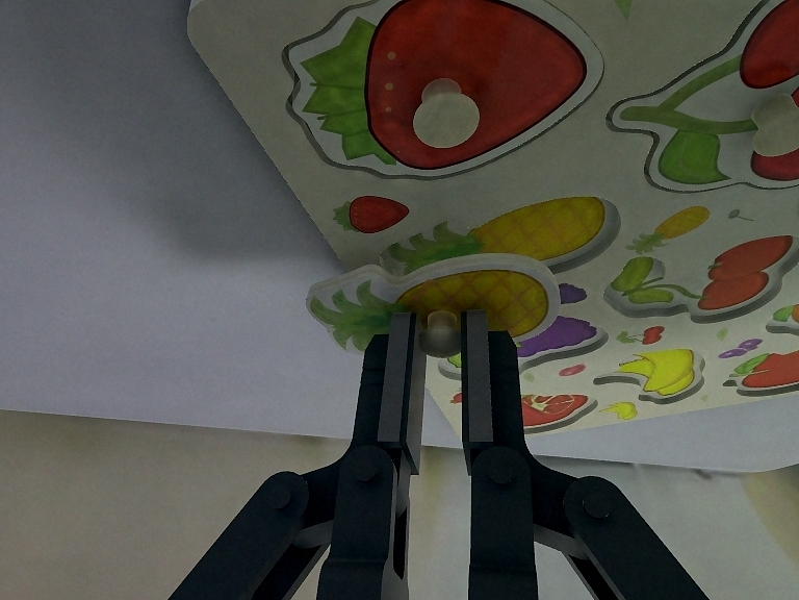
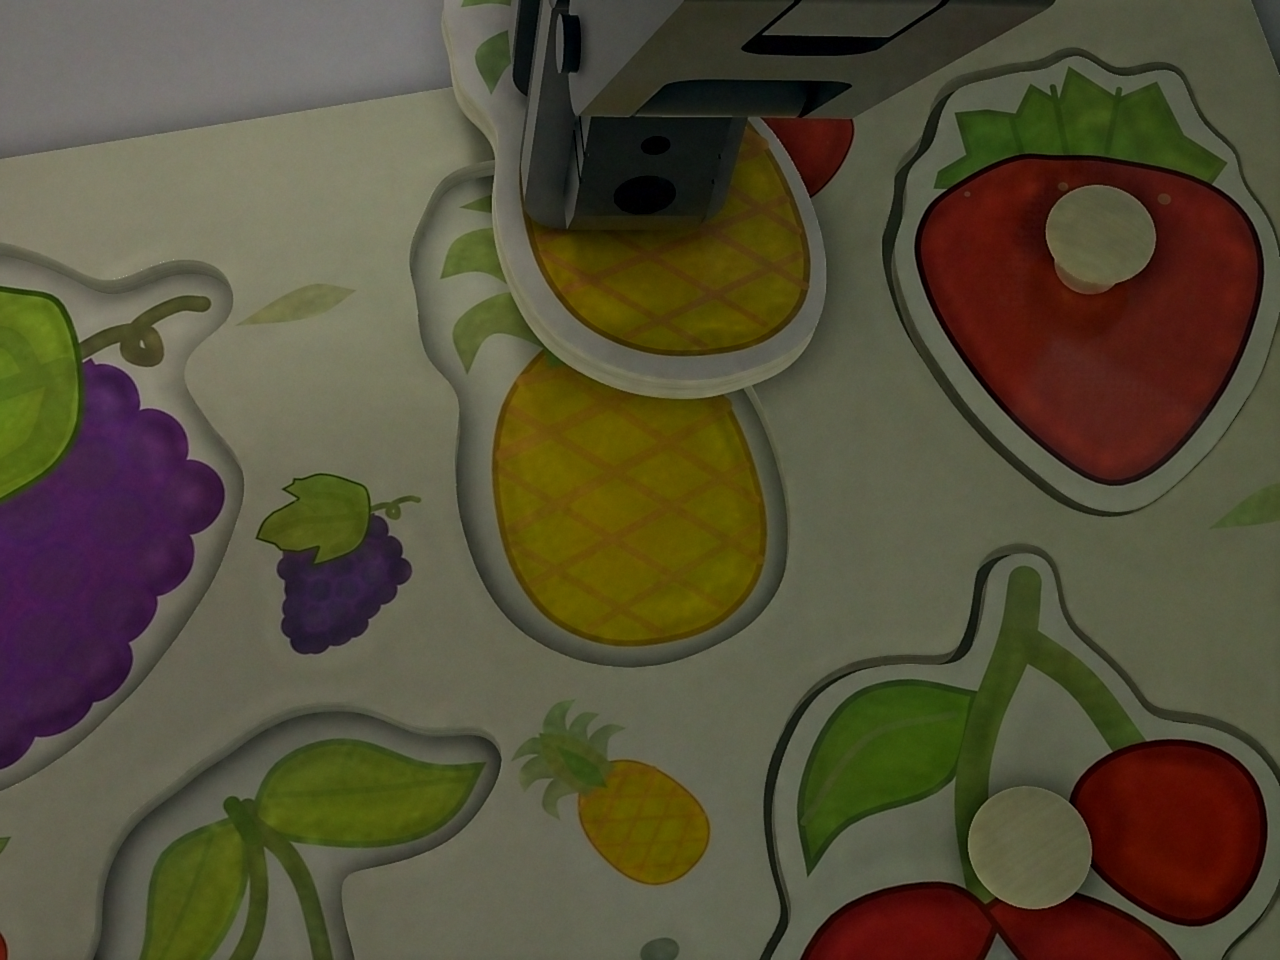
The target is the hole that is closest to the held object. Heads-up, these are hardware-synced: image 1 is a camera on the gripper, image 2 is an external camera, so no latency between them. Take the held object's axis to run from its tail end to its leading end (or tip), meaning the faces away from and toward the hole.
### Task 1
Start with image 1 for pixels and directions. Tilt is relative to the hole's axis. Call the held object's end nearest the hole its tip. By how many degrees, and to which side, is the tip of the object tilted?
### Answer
7.0° to the right

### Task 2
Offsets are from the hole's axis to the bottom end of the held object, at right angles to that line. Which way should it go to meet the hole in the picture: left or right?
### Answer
Right

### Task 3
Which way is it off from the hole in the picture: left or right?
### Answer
Left

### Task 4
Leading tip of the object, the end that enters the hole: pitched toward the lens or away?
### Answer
Away

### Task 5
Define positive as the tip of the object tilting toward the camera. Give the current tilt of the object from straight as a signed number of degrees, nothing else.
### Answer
-8.3

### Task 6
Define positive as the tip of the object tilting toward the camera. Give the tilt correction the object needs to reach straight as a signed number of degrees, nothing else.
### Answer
8.3

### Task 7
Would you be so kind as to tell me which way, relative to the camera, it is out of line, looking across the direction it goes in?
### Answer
Toward the camera

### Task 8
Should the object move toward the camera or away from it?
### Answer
away
